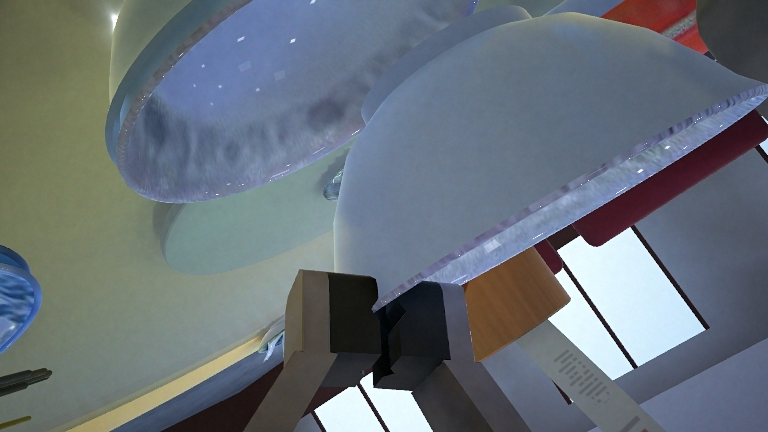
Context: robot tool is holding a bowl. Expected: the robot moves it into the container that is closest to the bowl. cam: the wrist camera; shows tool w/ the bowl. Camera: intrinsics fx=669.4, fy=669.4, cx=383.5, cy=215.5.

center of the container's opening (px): x=315, y=89
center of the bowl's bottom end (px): x=444, y=69
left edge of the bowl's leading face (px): x=362, y=120
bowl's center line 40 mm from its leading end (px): x=525, y=202
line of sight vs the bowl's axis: 71°
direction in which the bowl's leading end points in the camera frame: [-0.48, -0.86, 0.18]
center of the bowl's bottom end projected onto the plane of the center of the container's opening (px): x=401, y=8
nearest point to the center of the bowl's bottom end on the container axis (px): x=354, y=148
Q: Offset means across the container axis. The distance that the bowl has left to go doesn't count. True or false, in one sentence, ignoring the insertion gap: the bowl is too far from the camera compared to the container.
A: False, it is not too far from the camera.
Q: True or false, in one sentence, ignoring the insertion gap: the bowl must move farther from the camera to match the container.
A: True, it must move farther from the camera.
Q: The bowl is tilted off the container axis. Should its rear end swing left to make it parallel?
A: no
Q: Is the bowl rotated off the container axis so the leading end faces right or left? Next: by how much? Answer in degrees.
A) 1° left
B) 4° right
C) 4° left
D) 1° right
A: B
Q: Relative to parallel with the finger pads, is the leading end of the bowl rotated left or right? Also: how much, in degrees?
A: left, 30°
